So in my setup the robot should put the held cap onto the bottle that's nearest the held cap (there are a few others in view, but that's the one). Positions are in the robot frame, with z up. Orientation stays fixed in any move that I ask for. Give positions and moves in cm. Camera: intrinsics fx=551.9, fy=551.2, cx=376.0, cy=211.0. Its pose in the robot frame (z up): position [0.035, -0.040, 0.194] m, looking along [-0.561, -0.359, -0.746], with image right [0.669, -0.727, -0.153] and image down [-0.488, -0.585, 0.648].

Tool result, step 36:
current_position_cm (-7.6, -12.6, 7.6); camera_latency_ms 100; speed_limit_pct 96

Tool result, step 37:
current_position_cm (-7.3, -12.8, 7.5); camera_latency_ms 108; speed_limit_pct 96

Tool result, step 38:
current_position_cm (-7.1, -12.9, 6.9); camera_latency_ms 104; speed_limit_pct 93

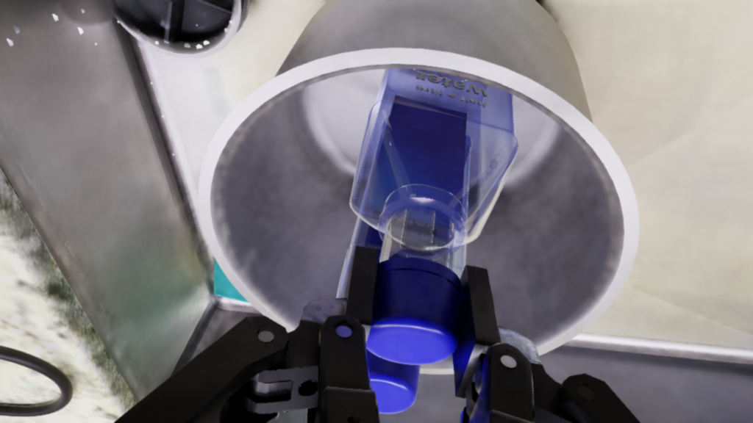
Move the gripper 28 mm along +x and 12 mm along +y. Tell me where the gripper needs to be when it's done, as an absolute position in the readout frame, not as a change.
(-4.3, -11.7, 6.9)

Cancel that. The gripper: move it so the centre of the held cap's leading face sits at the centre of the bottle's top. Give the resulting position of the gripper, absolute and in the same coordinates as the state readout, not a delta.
(-7.1, -12.9, 6.4)
